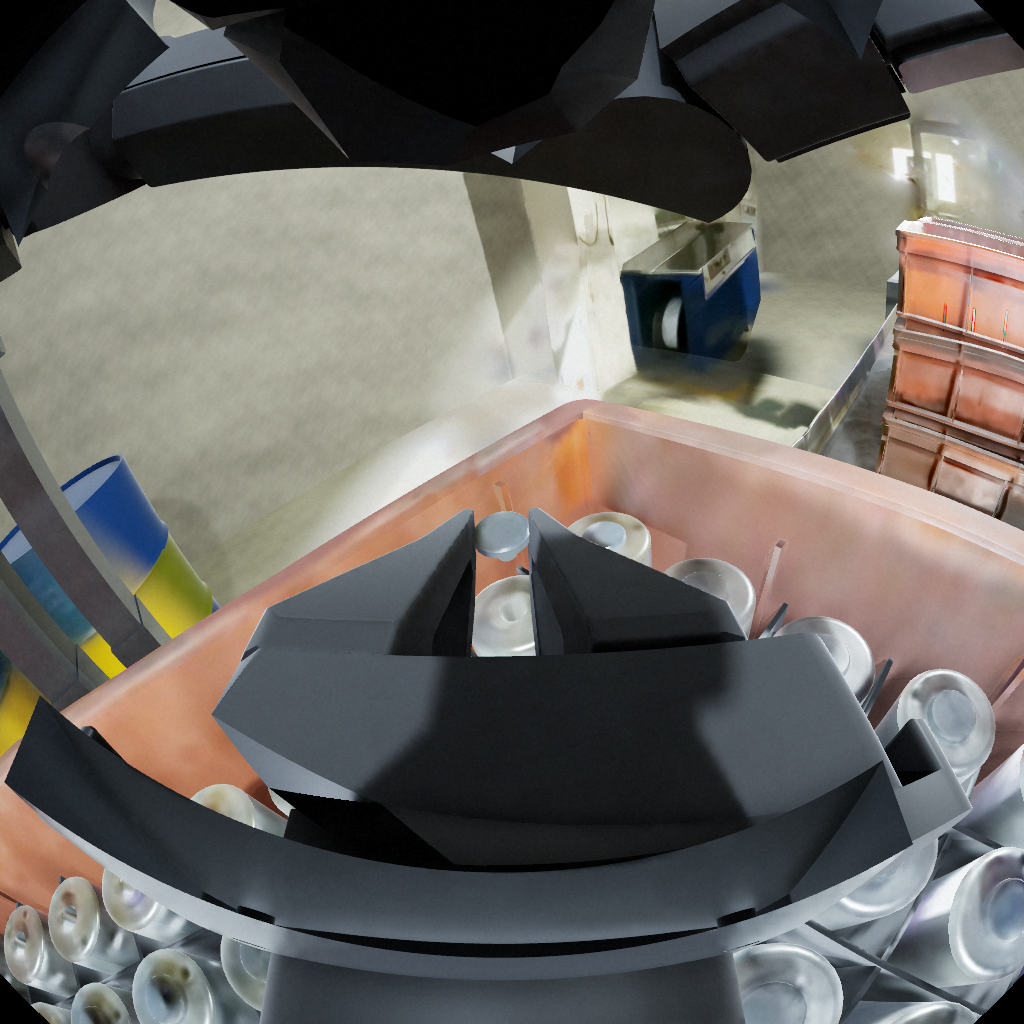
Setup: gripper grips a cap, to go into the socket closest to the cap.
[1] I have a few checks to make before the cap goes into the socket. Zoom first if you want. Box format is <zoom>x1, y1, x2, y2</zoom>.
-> <zoom>450, 490, 630, 670</zoom>
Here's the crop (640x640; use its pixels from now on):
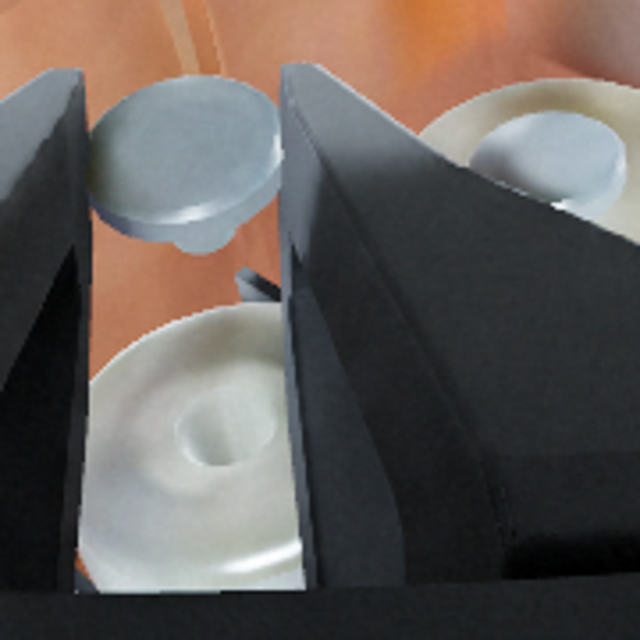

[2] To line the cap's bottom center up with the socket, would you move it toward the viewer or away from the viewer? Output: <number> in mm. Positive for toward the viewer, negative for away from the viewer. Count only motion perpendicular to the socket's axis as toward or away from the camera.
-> -3.7

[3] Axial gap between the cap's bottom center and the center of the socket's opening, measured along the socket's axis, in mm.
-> 25.6 mm

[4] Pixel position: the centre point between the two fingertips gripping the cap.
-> [183, 140]

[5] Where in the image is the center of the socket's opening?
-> [225, 426]

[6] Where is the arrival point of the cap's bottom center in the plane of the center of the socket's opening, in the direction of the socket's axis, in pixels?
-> [267, 444]

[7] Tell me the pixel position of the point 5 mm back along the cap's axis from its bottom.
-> [192, 185]

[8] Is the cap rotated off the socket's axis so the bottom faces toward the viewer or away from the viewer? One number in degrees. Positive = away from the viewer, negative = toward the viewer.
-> 6

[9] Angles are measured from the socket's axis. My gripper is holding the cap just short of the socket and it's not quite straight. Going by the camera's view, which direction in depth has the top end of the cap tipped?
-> Toward the camera

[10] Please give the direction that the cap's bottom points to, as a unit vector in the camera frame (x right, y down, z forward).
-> [0.17, 0.74, 0.65]

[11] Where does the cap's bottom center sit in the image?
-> [203, 229]
